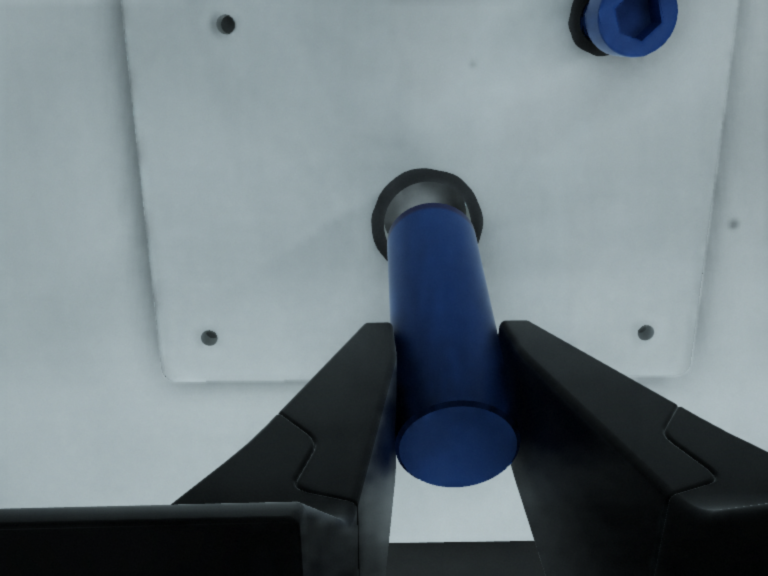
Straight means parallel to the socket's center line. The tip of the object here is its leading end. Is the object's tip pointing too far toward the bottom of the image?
No
